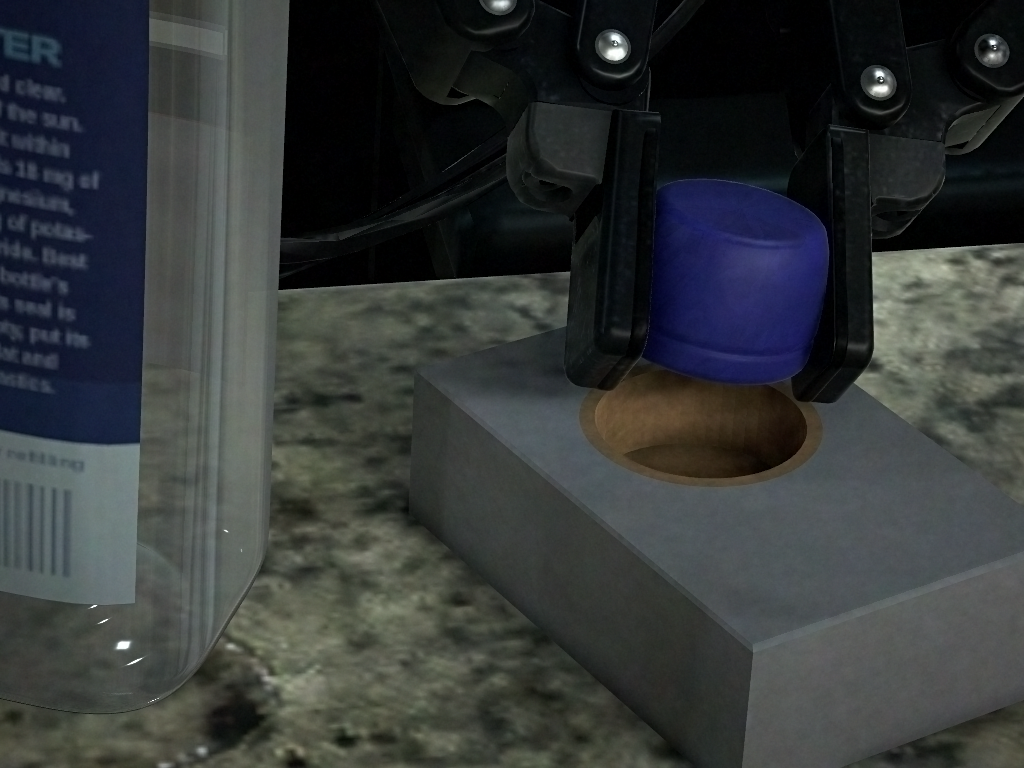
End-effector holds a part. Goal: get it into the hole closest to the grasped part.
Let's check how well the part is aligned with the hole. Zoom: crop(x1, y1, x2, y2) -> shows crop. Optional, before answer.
crop(480, 220, 940, 680)
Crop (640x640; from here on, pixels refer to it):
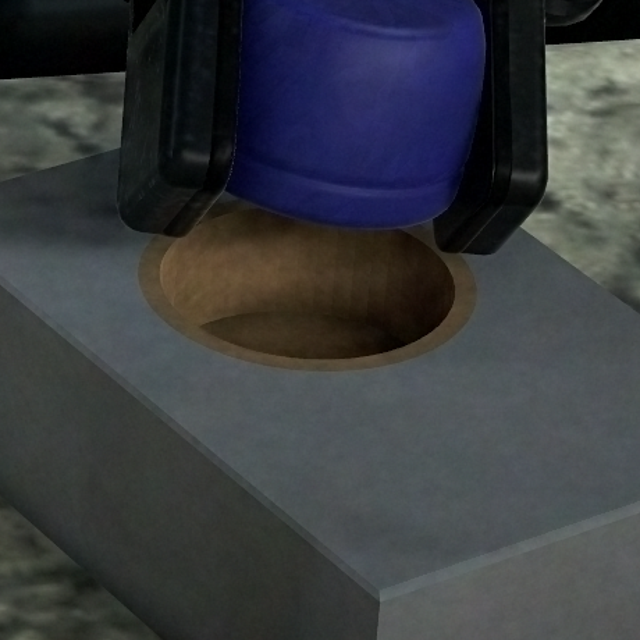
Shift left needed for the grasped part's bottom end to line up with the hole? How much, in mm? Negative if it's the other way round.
+0.1
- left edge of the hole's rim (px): (159, 268)
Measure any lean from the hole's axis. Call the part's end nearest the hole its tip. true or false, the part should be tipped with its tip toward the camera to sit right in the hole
false
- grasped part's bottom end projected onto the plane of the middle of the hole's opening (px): (308, 282)
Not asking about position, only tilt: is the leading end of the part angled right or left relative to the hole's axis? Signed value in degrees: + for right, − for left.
-7
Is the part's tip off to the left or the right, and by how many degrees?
The left, 7°
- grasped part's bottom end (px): (317, 178)
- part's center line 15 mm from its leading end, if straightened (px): (327, 58)
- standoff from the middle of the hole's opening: 13.2 mm
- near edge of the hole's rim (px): (300, 358)
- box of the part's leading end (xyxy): [183, 121, 451, 238]
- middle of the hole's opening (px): (307, 281)
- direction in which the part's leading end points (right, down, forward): [-0.18, 0.90, 0.40]
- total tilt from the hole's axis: 10°
